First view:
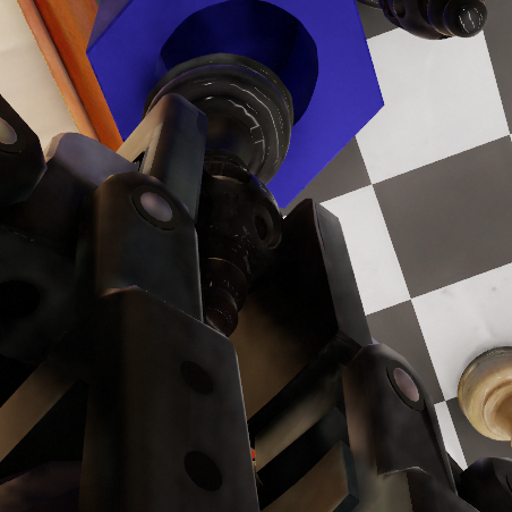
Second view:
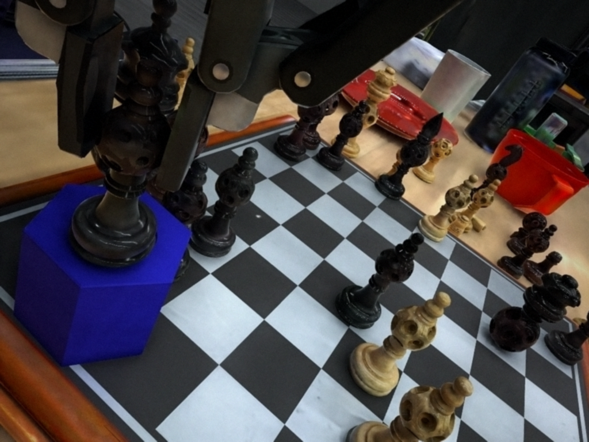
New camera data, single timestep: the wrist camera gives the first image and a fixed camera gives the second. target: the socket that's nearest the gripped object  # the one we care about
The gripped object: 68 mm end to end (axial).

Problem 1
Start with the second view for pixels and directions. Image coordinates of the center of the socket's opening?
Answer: x=117, y=230
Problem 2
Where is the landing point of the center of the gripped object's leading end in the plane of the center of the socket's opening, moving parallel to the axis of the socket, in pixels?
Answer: x=113, y=245
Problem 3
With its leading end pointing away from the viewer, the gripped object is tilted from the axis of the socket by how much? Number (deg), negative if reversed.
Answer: 3
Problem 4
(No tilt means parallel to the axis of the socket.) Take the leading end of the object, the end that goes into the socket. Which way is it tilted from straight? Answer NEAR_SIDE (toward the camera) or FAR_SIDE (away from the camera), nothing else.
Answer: FAR_SIDE
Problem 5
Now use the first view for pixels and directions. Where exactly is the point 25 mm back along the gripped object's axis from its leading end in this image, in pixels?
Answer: x=217, y=179
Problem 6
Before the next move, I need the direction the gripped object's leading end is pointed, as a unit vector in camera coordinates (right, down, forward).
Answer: [-0.03, -0.41, 0.91]
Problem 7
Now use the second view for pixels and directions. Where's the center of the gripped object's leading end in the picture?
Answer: x=115, y=237
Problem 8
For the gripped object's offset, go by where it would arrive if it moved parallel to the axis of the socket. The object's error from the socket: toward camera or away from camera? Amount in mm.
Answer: Toward camera, 8.6 mm.
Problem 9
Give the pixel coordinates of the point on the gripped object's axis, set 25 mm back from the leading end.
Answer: x=126, y=184
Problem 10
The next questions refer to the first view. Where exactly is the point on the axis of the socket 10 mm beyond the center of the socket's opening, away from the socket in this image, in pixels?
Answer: x=243, y=97
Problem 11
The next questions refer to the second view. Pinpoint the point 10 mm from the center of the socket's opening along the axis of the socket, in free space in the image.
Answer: x=122, y=211
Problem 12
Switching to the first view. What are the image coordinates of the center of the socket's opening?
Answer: x=239, y=80
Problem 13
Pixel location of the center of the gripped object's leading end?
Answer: x=220, y=124
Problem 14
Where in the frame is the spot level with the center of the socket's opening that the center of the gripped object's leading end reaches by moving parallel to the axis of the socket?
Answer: x=218, y=116
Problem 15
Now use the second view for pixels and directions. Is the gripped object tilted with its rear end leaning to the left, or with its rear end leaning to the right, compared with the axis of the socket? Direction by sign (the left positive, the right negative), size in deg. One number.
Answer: 3
